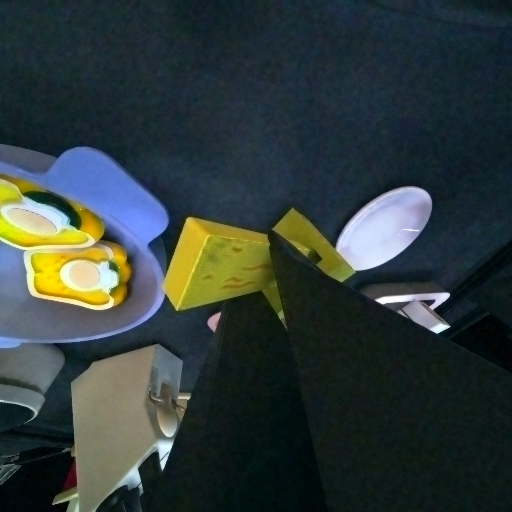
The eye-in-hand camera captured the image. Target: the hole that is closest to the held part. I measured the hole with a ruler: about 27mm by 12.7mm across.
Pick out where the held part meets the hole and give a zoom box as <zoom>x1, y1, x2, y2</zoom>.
<zoom>150, 120, 350, 320</zoom>
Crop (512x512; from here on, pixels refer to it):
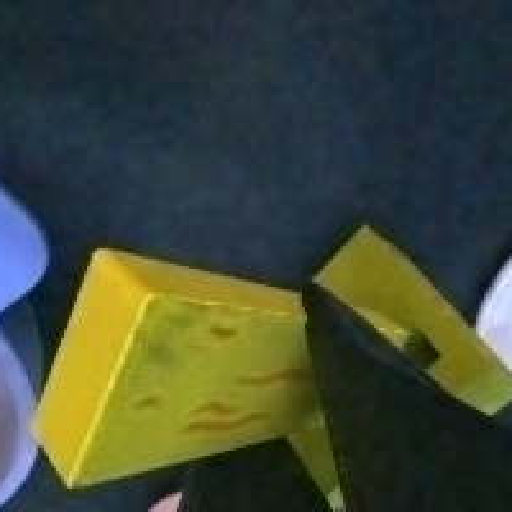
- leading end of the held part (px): (366, 365)
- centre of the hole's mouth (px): (384, 373)
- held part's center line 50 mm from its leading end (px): (235, 368)
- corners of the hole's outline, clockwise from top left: (335, 387), (411, 319), (441, 356), (357, 425)
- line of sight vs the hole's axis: 32 deg
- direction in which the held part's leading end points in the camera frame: [0.58, 0.02, 0.81]
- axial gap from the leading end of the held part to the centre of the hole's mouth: 5.0 mm
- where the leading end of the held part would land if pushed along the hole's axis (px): (376, 369)
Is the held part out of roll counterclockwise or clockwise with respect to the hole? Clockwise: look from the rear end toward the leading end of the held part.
counterclockwise
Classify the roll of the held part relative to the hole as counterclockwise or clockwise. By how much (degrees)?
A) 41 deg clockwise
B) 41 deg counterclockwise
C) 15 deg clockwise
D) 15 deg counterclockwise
D
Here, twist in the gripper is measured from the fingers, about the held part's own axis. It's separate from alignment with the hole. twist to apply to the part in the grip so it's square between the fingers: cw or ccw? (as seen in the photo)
cw
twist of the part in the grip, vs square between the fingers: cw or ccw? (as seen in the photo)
ccw
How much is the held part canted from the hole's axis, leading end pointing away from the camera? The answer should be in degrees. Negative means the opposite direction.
13
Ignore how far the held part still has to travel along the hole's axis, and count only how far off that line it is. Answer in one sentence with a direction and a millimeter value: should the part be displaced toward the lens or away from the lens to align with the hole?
It should be displaced 2.5 mm toward the lens.
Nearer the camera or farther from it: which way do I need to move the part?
Nearer the camera.
